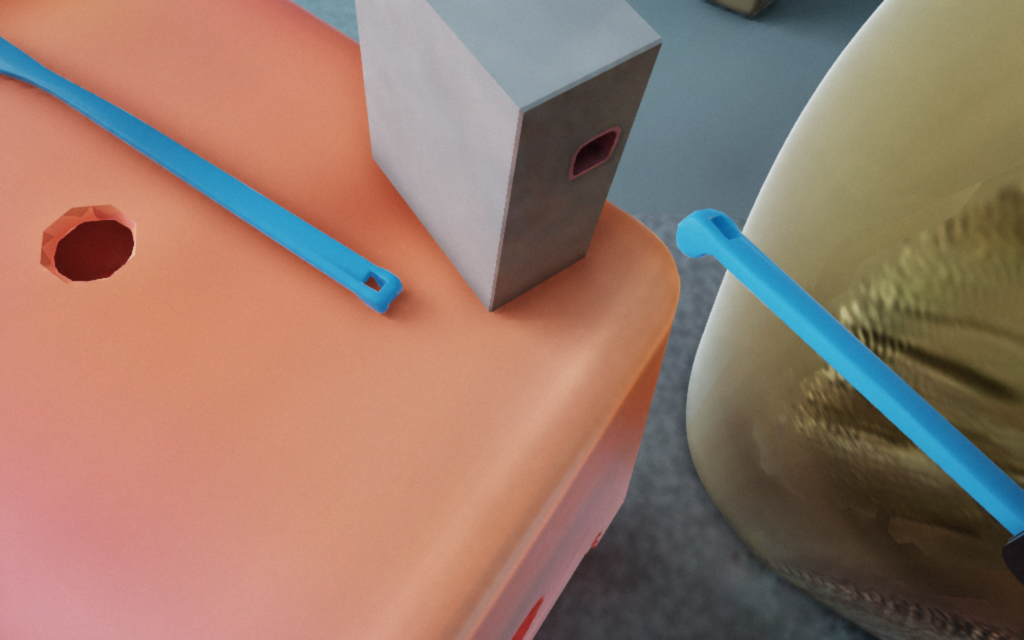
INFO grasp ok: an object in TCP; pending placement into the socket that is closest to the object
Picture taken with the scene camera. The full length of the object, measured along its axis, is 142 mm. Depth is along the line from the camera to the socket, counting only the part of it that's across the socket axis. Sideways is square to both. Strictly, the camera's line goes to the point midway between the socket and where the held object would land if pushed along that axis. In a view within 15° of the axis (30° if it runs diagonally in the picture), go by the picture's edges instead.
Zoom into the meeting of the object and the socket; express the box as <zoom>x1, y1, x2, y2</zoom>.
<zoom>400, 0, 920, 520</zoom>
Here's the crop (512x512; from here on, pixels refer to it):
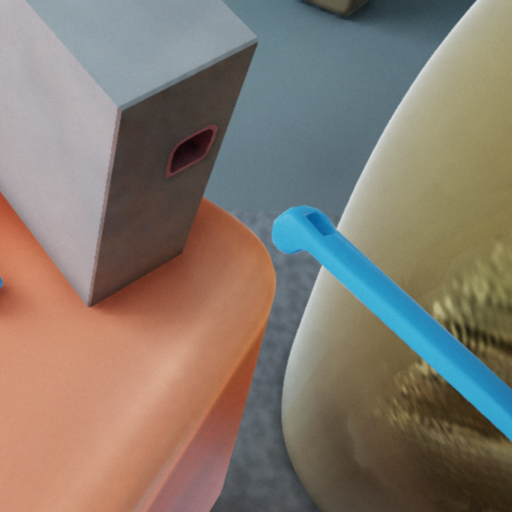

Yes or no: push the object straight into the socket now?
No. Tilt the object's tail end 7.2° farther from the camera, pivoting on its leading end. Shift the object 0.5 cm left and 1.1 cm farther from the camera. Then guide it straight in.

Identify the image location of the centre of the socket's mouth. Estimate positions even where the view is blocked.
[191, 150]

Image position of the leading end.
[287, 216]

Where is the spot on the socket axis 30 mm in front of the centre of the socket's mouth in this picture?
[296, 268]

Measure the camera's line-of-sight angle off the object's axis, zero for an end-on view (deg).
68.2°

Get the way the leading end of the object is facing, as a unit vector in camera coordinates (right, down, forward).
[-0.55, -0.72, 0.42]

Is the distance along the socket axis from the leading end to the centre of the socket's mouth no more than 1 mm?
No

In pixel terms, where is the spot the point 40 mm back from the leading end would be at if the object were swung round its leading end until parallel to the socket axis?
[463, 410]

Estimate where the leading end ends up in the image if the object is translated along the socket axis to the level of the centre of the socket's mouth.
[194, 114]
